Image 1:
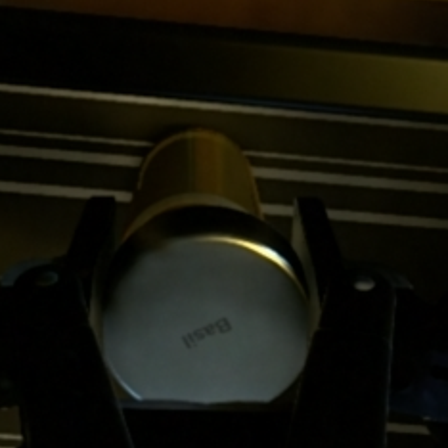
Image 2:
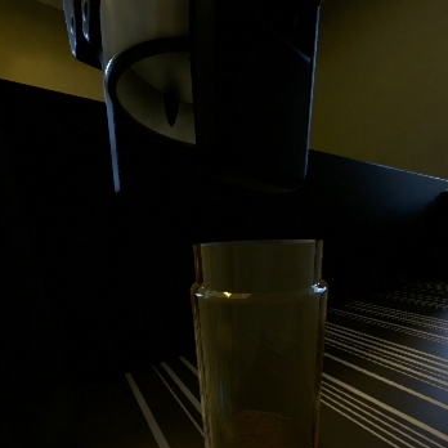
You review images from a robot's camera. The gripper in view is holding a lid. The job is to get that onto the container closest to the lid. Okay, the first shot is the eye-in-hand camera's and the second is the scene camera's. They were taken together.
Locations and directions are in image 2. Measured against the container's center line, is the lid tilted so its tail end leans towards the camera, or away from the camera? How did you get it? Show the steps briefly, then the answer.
Leading end at (208, 115)
10 mm back along its center line: (208, 67)
If it were straight, that would be at (205, 65)
The difference has a component of 1.9 px away from the camera
At about 2.76 px/mm, that's 1.9 / 2.76 = 0.7 mm
Its tail end leans asin(0.7 / 10) = 4° that way, so its leading end points towards the camera
Answer: Away
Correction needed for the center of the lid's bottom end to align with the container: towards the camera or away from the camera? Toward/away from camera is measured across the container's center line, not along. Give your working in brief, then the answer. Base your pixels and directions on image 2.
Image 2: leading end at (208, 115), container at (257, 278)
Image 1: leading end at (205, 295), container at (194, 269)
Let g be the gap along the axis, d the offset away from image 2's camera, and s the offset to the right in image 2
s ≈ -12.1 mm
In image 2 it looks 39.9 mm out along the axis: 0.98 g + 0.18 d + 0.01 s = 39.9
In image 1 it looks 2.4 mm across the axis (right is positive): 0.77 d - 0.64 s = 2.4
Solving: g = 42.1 mm, d = -6.9 mm
Answer: Away
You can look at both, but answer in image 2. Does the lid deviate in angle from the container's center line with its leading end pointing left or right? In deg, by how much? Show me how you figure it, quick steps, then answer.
Leading end at (208, 115)
10 mm back along its center line: (208, 67)
If it were straight, that would be at (205, 65)
The difference has a component of 3.1 px right
At about 4.27 px/mm, that's 3.1 / 4.27 = 0.7 mm
Its tail end leans asin(0.7 / 10) = 4° that way, so its leading end points left
Answer: Left, 4 degrees
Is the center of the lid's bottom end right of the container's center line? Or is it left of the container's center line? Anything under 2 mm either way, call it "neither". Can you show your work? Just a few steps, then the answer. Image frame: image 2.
Leading end at (208, 115), container at (257, 278)
Gap along the axis ≈ 42.0 mm
Pushed straight on, it lands at (218, 284)
Its miss has a component of 39.1 px left
Scale that way ≈ 3.24 px/mm
Offset = 39.1 / 3.24 = 12.1 mm
Answer: Left
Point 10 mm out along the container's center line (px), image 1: (194, 286)
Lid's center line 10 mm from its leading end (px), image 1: (206, 323)
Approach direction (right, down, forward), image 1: [-0.02, -0.20, 0.98]
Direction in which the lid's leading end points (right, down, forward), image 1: [-0.02, -0.30, 0.95]
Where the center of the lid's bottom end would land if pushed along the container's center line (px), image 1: (203, 223)
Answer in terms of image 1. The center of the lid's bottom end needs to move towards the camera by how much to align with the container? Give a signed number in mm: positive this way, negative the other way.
-13.7
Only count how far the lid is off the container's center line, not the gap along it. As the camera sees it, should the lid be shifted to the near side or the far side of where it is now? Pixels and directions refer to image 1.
the far side
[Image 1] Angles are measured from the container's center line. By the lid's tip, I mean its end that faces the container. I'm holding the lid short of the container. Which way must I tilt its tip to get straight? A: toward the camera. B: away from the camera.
B
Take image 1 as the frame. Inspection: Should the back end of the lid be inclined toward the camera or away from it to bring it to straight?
The back end should be inclined 6° toward the camera.
